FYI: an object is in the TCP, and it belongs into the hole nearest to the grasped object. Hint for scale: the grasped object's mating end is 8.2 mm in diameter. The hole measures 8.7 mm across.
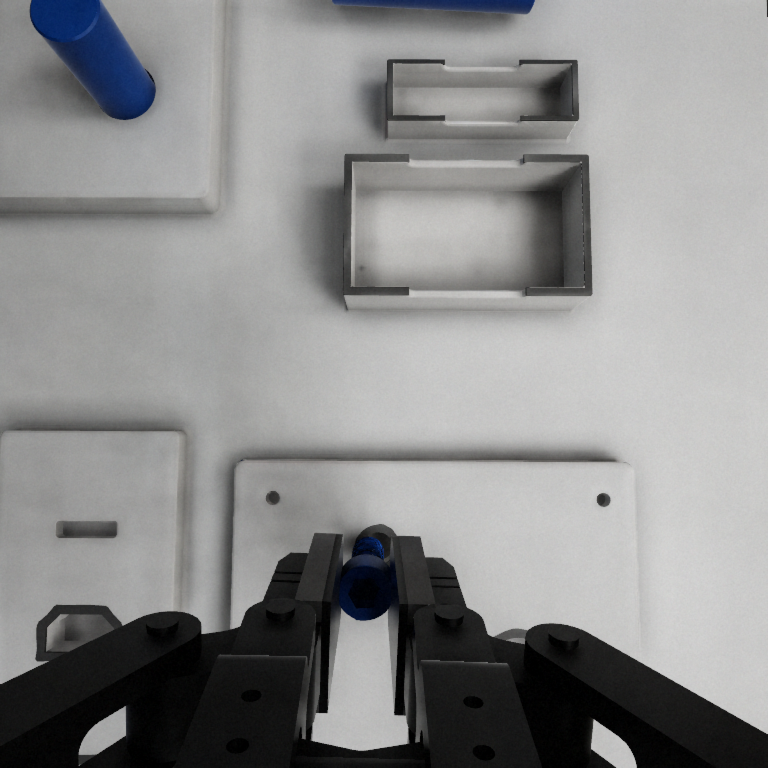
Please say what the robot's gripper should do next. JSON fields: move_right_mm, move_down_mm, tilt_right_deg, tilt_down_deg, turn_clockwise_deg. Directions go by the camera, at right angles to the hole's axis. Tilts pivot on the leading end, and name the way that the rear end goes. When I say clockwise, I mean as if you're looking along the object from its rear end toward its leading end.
{"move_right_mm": 2.5, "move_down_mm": -0.1, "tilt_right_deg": 0, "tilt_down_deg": -11, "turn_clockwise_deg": 0}
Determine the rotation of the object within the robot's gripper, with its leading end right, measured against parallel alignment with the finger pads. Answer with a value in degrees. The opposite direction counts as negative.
+1
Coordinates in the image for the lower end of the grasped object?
(368, 551)
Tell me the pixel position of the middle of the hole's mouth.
(377, 548)
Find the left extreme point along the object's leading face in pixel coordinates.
(352, 551)
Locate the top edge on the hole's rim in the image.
(377, 532)
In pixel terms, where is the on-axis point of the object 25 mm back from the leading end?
(365, 588)
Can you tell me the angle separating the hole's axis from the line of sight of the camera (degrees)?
8°
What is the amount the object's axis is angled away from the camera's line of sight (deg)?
19°
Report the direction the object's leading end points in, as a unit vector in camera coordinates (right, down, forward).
[0.00, -0.09, 1.00]
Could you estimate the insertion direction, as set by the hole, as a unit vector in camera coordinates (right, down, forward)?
[0.00, 0.10, 0.99]
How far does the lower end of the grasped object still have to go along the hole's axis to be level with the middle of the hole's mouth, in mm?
Unclear when looking along the axis: roughly 1 to 20 mm. A look from the side would help.
